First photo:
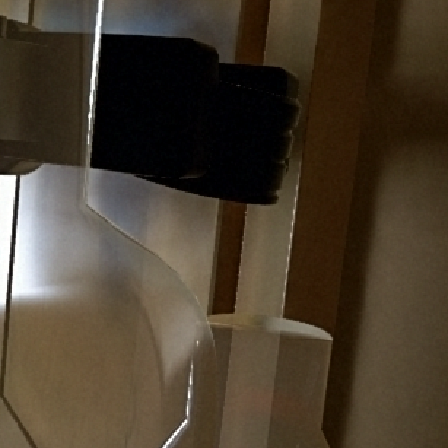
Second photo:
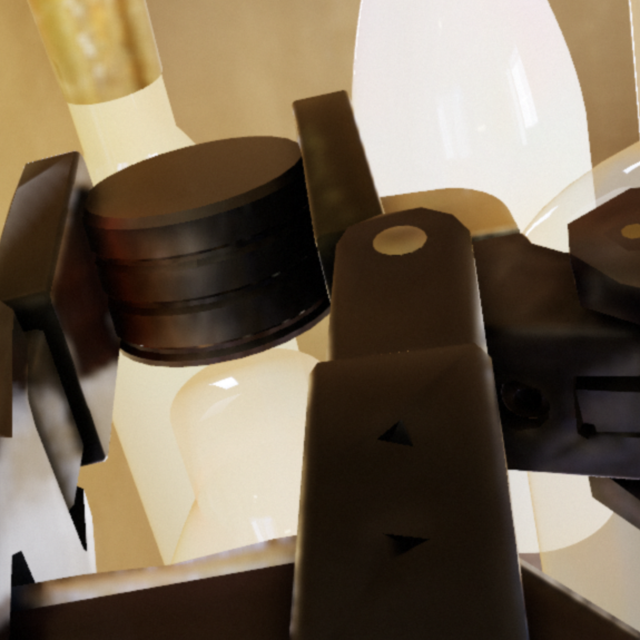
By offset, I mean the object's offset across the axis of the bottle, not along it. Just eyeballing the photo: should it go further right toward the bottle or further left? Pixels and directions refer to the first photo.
It should go further right.
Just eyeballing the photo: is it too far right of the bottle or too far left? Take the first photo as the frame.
It's too far left.
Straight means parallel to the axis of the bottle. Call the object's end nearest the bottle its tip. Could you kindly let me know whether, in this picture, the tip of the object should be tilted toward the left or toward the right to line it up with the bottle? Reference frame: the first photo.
The tip should be tilted toward the right.
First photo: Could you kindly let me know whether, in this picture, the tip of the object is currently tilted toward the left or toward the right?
The tip is tilted toward the left.
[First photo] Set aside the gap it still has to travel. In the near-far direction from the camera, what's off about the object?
It's too far from the camera.
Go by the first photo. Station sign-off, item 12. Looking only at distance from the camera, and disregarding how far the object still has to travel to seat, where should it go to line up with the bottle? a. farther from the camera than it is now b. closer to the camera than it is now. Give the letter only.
b
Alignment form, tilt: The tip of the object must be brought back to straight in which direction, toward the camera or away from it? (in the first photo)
The tip must be brought back 4° toward the camera.
